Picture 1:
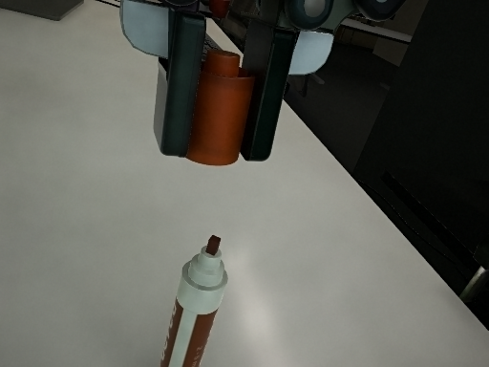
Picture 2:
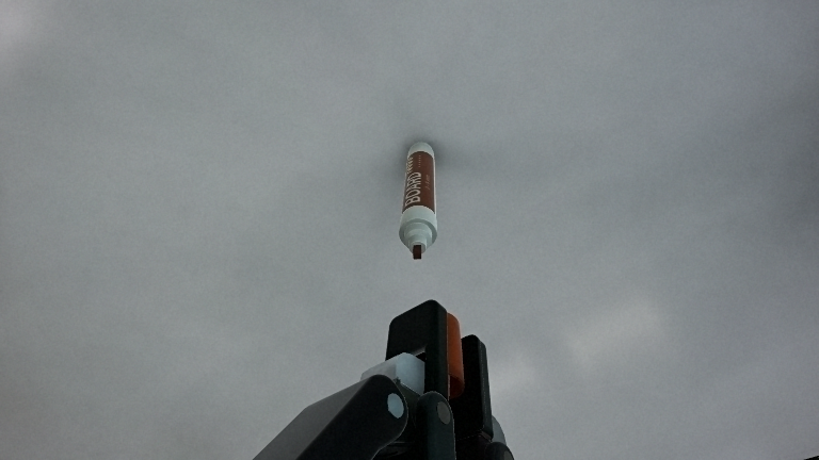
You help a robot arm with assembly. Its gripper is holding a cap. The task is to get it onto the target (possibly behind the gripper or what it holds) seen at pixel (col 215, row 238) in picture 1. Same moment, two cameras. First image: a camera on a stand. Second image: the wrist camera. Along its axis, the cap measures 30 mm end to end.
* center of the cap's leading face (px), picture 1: (208,153)
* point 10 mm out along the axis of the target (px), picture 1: (221,215)
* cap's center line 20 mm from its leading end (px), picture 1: (218,89)
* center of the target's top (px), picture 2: (417,256)
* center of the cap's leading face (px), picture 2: (435,325)
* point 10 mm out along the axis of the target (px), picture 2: (416,270)
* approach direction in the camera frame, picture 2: [0.04, -0.55, 0.84]
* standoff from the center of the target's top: 3.4 cm
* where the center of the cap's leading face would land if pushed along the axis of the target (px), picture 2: (434,269)
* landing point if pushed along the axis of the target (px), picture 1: (187,240)
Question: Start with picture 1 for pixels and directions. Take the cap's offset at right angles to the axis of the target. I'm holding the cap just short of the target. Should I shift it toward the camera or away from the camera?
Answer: I should shift it away from the camera.
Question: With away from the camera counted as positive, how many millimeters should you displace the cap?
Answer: 5 mm
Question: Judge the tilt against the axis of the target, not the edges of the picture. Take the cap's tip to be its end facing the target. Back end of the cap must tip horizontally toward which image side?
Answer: Right
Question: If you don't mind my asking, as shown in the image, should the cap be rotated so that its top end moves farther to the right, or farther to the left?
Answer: Its top end should move 4.9° farther to the right.
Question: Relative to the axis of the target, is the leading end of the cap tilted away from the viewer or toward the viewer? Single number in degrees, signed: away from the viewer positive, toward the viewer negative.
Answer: -2.8
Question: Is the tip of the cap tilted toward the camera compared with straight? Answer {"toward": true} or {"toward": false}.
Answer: {"toward": true}
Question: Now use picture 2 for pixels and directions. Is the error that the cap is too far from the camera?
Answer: Yes
